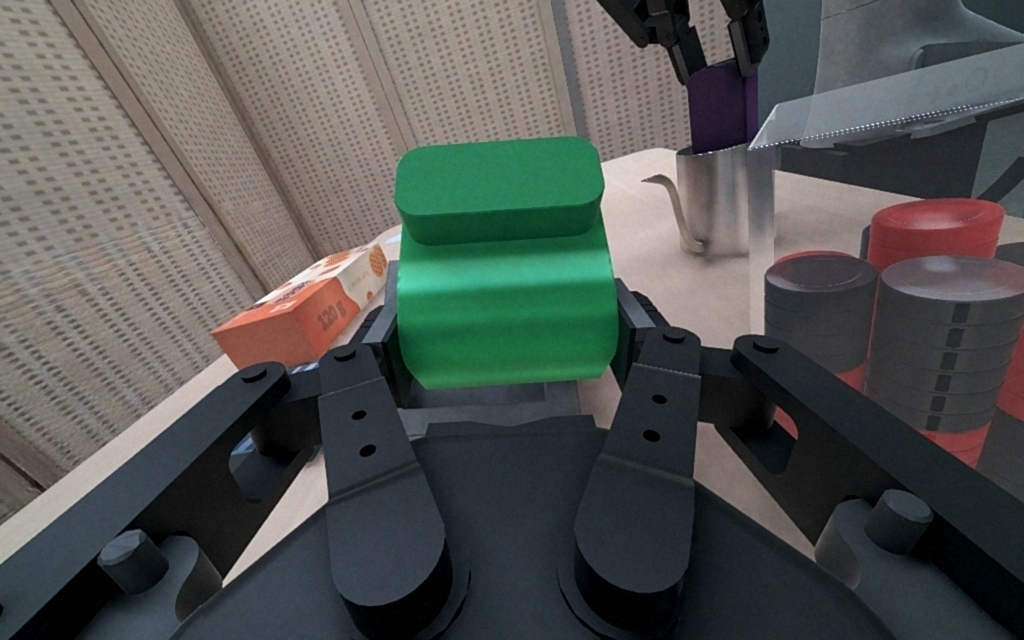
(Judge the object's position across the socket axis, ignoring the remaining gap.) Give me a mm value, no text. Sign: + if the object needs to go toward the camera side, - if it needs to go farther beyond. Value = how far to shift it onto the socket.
-5.6

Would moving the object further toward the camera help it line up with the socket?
No

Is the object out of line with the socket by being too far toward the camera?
Yes

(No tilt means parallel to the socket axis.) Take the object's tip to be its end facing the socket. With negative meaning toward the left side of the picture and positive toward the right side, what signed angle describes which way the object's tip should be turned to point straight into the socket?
-2°

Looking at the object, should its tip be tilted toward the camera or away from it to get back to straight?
toward

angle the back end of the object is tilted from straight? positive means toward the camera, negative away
+3°

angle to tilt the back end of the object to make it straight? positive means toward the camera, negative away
-3°

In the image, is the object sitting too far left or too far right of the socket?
Right

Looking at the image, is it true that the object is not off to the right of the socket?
No

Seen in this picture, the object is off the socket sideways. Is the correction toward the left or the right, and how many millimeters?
Toward the left, 16.3 mm
